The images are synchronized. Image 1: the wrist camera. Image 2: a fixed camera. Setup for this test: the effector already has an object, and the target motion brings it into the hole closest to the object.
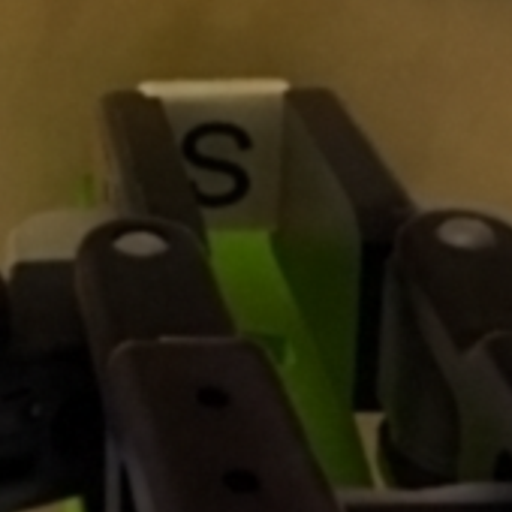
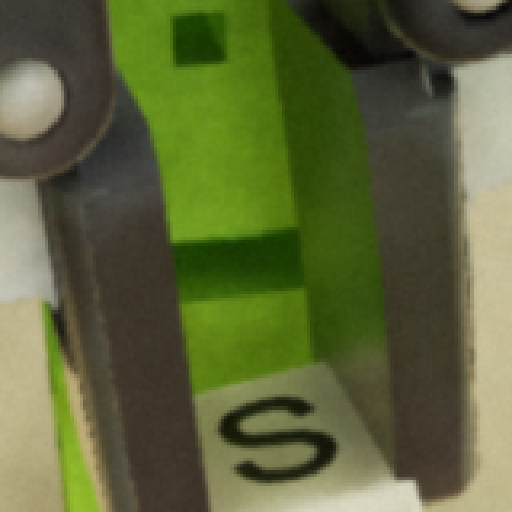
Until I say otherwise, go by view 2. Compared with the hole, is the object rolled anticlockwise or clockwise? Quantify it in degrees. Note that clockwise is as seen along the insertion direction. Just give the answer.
Anticlockwise, 6.1 degrees
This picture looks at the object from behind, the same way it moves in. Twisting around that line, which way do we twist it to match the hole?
Clockwise.
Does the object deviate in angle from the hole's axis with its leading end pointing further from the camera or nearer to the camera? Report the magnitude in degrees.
Nearer, 1.5 degrees
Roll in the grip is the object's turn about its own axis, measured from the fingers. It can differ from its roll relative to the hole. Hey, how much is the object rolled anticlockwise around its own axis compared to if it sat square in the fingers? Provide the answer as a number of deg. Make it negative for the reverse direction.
0.9
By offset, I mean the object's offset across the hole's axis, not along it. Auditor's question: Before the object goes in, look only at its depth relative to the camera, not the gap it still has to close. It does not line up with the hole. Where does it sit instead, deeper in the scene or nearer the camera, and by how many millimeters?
Deeper in the scene, 6.4 mm
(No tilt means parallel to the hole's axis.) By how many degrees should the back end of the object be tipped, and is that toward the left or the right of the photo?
4.4°, toward the left.
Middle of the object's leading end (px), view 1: (209, 226)
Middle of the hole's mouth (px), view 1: (208, 342)
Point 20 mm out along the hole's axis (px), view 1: (230, 196)
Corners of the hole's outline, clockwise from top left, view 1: (123, 318), (289, 336), (297, 367), (125, 348)
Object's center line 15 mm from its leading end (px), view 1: (215, 115)
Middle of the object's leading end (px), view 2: (248, 398)
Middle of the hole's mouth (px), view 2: (211, 269)
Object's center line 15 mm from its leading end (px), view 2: (298, 501)
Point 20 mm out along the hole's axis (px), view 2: (251, 386)
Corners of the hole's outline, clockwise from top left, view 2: (97, 251), (319, 225), (320, 286), (103, 313)
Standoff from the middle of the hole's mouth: 12.5 mm
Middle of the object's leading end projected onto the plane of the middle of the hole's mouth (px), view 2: (224, 326)
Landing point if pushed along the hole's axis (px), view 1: (196, 313)
